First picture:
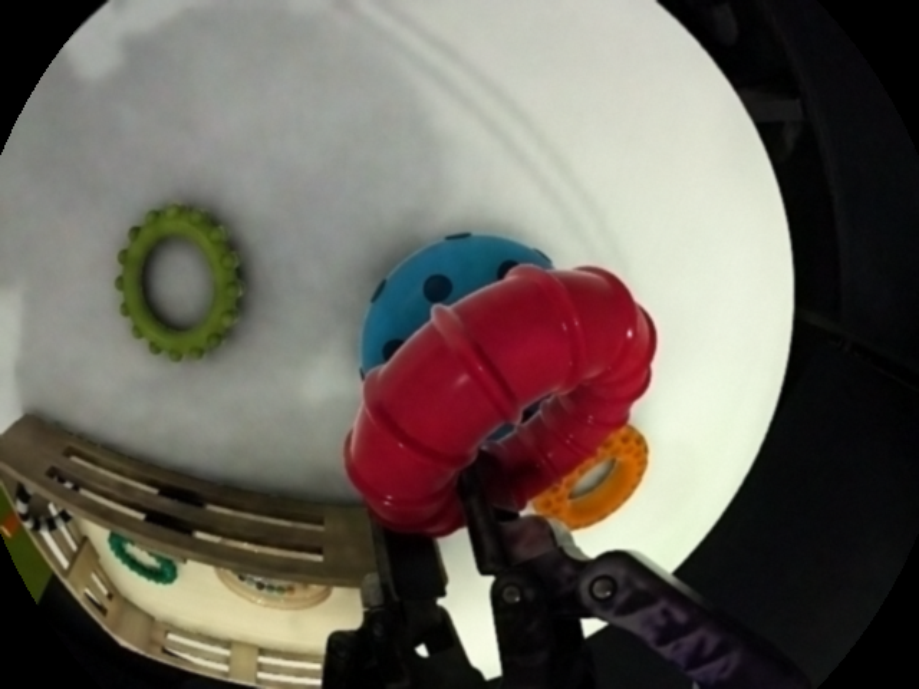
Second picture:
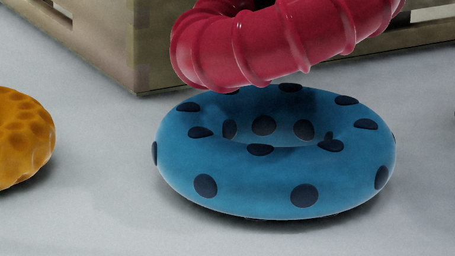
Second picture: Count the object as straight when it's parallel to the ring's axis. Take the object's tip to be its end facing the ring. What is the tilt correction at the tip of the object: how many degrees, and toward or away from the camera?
3° away from the camera

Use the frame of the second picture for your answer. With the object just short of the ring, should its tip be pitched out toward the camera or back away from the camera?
Back away from the camera

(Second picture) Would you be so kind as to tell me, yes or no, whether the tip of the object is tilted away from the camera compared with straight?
No

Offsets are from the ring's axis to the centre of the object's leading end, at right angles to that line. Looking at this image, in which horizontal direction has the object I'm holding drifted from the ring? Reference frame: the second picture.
To the right.

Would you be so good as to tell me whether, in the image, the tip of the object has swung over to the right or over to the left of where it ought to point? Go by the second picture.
It has swung 23° over to the right.

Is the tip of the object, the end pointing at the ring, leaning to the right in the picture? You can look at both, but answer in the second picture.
Yes

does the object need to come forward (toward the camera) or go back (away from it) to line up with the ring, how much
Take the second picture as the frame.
forward, 3.4 mm

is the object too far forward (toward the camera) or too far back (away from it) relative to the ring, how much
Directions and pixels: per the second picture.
too far back, 3.4 mm

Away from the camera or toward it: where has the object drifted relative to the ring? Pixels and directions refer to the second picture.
Away from it
